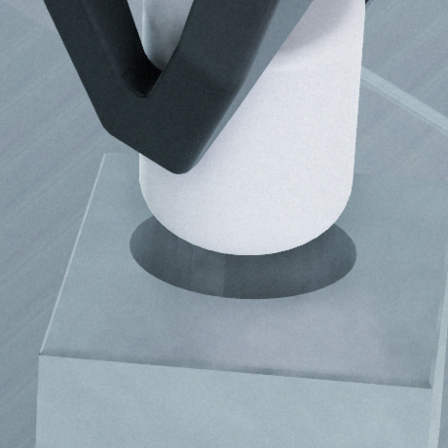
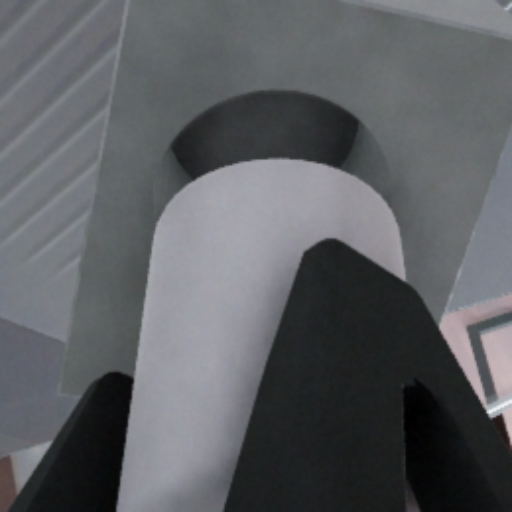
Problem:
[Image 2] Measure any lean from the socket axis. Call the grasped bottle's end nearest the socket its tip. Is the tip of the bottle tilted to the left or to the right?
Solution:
The tip is tilted to the right.
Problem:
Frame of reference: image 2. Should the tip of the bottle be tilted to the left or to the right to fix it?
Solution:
The tip should be tilted to the left.
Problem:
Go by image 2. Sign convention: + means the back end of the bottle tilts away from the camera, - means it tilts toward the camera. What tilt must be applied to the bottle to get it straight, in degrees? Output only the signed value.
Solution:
-19
